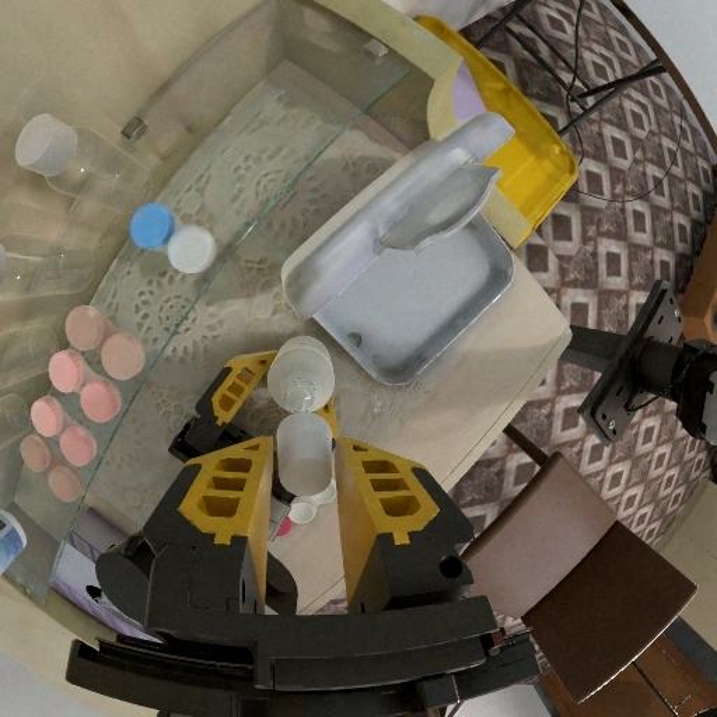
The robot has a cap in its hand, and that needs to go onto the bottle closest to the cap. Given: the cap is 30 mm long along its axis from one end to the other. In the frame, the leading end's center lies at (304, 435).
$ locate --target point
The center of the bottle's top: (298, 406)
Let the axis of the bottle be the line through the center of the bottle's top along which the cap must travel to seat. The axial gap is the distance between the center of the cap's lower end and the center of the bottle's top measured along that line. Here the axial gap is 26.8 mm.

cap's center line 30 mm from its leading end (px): (305, 478)
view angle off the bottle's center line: 19 deg
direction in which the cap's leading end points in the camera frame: [-0.15, -0.35, 0.92]
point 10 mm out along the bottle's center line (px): (297, 412)
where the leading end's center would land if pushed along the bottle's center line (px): (304, 414)
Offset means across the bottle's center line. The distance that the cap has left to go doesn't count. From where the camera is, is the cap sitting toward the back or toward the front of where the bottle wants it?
back
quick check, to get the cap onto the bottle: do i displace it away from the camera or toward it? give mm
toward the camera, 4 mm
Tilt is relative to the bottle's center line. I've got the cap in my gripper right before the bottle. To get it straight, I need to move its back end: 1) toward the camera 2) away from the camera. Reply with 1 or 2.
1
